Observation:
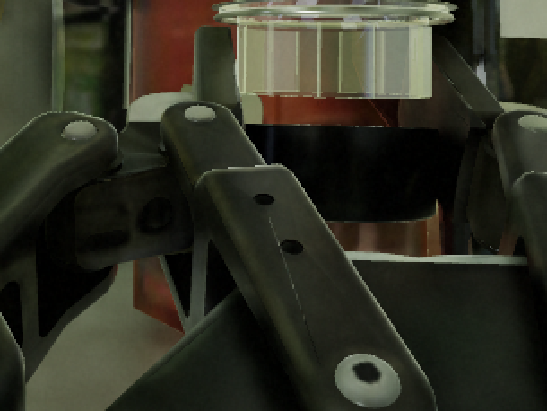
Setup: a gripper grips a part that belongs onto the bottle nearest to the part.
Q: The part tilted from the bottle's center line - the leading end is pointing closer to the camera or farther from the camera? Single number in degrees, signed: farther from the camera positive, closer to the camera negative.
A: 4
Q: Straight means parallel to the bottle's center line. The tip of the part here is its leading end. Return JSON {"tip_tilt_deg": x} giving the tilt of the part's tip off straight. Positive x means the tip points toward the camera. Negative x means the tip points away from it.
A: {"tip_tilt_deg": -4}
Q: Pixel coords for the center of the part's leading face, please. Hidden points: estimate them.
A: (327, 126)
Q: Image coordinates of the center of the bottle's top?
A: (329, 94)
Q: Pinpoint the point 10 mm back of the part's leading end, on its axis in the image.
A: (327, 179)
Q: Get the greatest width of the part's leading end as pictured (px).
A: 217
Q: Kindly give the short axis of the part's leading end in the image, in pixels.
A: 4
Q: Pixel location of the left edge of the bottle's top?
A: (234, 92)
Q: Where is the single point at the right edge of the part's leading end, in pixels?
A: (438, 129)
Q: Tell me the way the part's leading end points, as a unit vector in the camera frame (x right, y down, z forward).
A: [0.03, -0.99, 0.12]
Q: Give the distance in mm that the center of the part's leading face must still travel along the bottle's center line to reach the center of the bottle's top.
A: 6.3 mm
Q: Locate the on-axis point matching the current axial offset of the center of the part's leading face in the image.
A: (329, 129)
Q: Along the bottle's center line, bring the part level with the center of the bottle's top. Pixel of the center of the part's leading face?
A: (327, 93)
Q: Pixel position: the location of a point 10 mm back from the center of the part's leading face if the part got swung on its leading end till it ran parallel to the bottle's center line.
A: (326, 178)
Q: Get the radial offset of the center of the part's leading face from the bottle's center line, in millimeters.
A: 8.2
